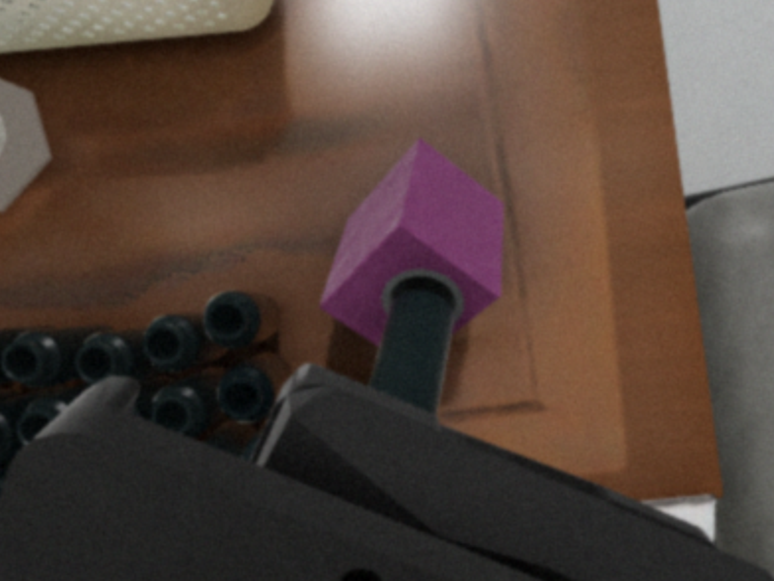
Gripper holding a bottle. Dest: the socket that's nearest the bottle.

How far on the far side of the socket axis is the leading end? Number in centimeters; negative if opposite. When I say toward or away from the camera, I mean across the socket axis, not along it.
-0.06

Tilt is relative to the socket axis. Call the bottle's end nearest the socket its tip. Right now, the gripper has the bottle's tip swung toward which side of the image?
Right

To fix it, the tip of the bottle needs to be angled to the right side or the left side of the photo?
It needs to be angled to the left side.

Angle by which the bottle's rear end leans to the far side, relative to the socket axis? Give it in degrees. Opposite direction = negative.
4

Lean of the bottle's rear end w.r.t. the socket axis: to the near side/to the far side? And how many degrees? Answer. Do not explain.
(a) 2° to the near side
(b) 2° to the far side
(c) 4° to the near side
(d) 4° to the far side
d
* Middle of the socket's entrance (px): (422, 302)
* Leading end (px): (422, 312)
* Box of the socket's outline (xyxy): [389, 276, 455, 327]
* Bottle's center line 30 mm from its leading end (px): (404, 392)
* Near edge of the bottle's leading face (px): (425, 288)
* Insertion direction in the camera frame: [0.19, -0.68, 0.71]
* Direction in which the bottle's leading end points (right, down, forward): [0.23, -0.72, 0.66]

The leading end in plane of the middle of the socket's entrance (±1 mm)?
No
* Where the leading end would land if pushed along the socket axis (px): (423, 301)
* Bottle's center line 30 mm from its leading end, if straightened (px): (409, 388)
